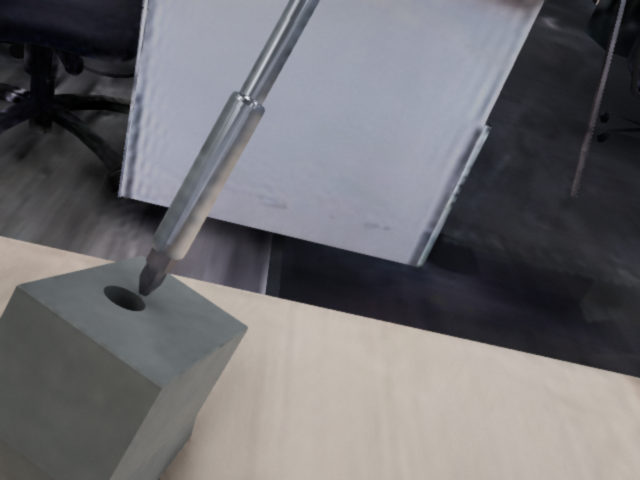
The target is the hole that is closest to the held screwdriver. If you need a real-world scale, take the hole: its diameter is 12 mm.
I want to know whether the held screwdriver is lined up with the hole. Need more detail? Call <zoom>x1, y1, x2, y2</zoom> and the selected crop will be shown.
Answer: <zoom>60, 170, 230, 340</zoom>
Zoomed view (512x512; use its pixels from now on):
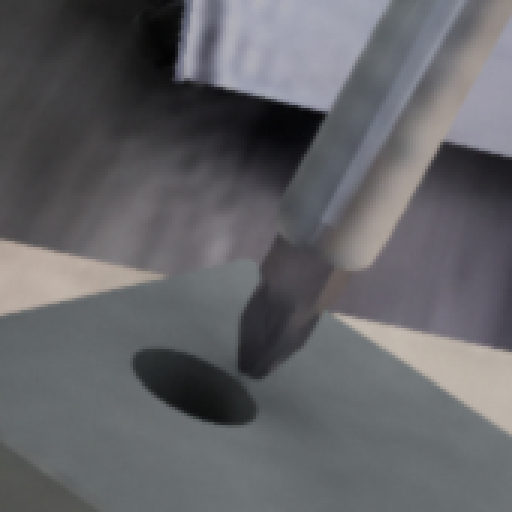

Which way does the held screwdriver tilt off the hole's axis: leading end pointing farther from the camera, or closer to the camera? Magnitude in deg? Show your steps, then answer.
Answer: If it were straight, the held screwdriver would be seen about 67° from end-on
It's seen about 72° from end-on
Its back end leans 72 - 67 = 5° farther from the camera, so its leading end points closer to the camera
=> 5 deg closer

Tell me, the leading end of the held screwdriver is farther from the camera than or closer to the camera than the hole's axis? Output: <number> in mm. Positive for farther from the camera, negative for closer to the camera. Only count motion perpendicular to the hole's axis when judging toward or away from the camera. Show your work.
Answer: Leading end at (249, 373), hole at (195, 386)
Gap along the axis ≈ 1.3 mm
Pushed straight in, it lands at (243, 385)
Its miss has a component of 21.7 px farther from the camera
Scale that way ≈ 4.52 px/mm
Offset = 21.7 / 4.52 = 4.8 mm
=> +4.8

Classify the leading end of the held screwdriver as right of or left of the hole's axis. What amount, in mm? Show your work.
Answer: Leading end at (249, 373), hole at (195, 386)
Gap along the axis ≈ 1.3 mm
Pushed straight in, it lands at (243, 385)
Its miss has a component of 41.5 px right
Scale that way ≈ 11.25 px/mm
Offset = 41.5 / 11.25 = 3.7 mm
=> 3.7 mm right

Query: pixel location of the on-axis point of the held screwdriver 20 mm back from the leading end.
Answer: (352, 187)

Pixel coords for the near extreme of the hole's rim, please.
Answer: (180, 411)

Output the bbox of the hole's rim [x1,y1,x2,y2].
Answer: [131, 348, 257, 425]

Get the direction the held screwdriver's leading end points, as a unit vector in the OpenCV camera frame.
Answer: [-0.50, 0.86, 0.10]

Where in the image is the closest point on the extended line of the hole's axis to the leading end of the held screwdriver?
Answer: (201, 374)

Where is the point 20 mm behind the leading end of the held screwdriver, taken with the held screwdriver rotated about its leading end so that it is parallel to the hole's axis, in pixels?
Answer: (349, 191)
